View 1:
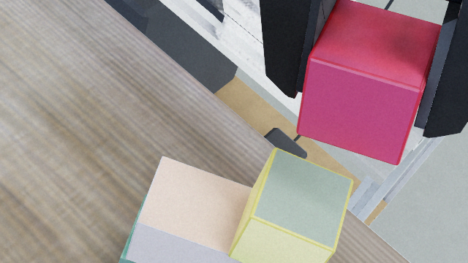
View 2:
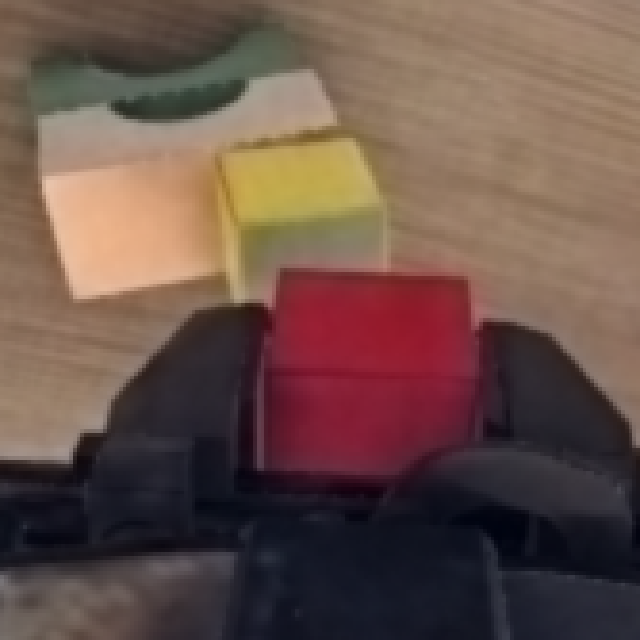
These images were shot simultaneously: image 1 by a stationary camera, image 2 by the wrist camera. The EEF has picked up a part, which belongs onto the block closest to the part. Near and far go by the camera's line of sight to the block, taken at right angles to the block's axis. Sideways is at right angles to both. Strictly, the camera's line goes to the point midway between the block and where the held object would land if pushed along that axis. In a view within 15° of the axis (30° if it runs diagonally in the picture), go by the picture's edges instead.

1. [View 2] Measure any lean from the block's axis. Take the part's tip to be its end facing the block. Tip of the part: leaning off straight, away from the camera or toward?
Away

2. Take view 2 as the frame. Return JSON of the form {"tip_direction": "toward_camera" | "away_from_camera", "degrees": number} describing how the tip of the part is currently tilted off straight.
{"tip_direction": "away_from_camera", "degrees": 7}

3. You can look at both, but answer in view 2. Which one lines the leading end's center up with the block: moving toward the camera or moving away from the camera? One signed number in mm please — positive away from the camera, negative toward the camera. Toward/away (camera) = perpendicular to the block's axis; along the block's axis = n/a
8

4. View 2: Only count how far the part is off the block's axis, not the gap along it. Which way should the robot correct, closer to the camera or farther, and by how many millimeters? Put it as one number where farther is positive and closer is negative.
+8 mm

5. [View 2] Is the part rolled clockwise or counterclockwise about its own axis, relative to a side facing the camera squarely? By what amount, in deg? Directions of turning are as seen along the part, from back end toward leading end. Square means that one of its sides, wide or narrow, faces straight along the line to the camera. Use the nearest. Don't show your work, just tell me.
2° clockwise

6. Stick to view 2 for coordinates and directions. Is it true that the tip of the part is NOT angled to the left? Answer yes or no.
yes

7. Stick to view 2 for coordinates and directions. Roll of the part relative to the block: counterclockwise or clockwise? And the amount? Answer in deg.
5° clockwise

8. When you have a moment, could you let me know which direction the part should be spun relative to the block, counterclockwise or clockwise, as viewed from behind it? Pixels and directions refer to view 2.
Counterclockwise
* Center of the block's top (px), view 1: (304, 196)
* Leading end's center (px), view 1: (359, 117)
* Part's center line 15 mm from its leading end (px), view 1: (368, 81)
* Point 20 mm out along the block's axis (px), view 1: (325, 164)
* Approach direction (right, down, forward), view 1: [-0.24, 0.56, 0.79]
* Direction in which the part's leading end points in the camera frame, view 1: [-0.05, 0.67, 0.74]
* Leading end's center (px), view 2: (369, 345)
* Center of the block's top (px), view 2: (315, 283)
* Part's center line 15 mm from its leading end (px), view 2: (368, 397)
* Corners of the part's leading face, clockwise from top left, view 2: (277, 265), (469, 274), (453, 419), (276, 411)
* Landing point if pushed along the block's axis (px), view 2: (329, 239)
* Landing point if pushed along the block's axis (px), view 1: (319, 178)

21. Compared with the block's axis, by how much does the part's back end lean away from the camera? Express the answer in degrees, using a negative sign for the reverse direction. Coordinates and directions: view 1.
1
